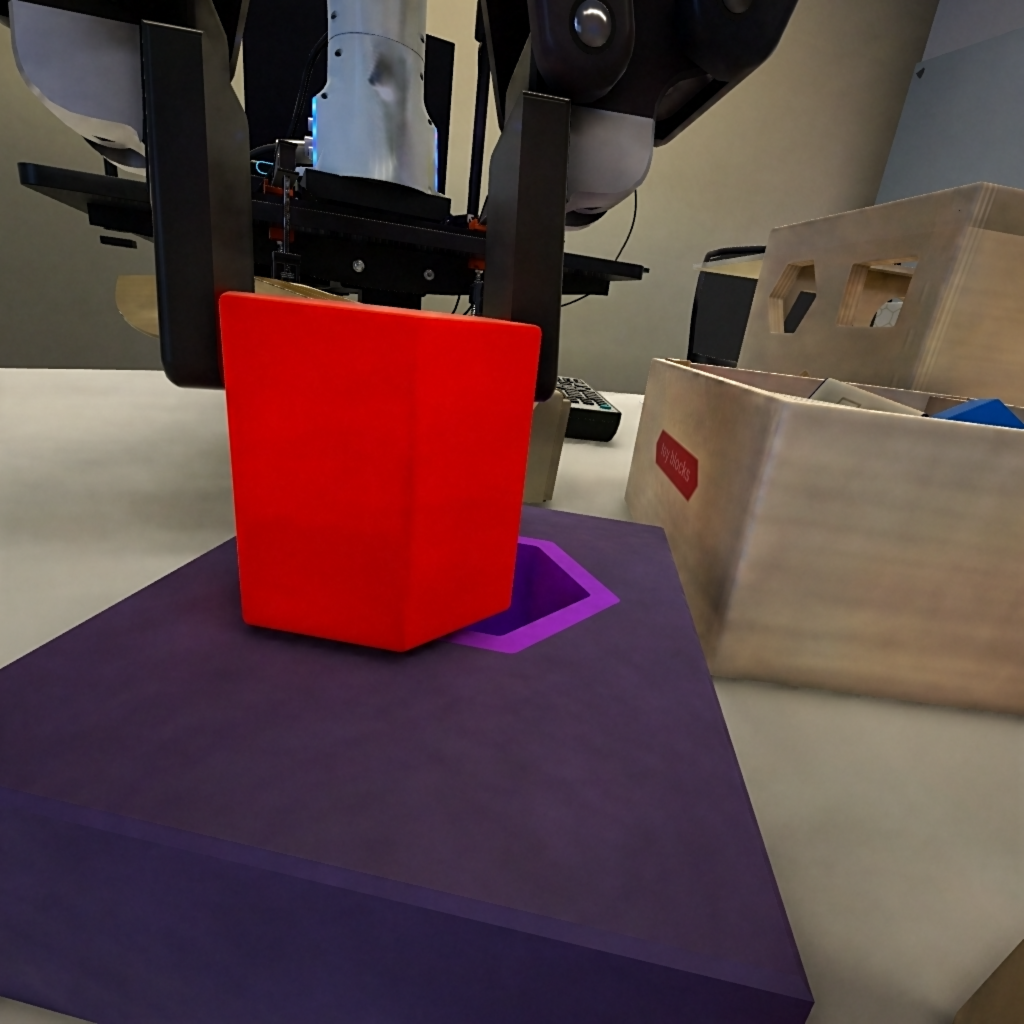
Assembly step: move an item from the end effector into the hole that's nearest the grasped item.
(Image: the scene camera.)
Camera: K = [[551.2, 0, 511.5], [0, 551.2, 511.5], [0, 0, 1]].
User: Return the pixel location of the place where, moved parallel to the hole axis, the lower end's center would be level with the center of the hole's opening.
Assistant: [372, 601]
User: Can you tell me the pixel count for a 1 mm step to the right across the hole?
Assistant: 5.7
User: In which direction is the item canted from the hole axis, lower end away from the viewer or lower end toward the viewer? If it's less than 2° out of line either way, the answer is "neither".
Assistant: neither
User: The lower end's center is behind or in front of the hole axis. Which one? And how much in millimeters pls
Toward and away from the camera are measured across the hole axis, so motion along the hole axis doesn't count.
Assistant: in front, 11 mm
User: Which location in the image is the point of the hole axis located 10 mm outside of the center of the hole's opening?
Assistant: [460, 518]
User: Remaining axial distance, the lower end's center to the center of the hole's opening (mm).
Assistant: 2 mm
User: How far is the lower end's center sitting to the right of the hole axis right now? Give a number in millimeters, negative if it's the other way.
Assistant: -13
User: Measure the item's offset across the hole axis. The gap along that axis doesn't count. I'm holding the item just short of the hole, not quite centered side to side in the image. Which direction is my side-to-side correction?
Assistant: Rightward.
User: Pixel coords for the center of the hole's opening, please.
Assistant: [455, 571]
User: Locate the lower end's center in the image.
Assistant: [373, 587]
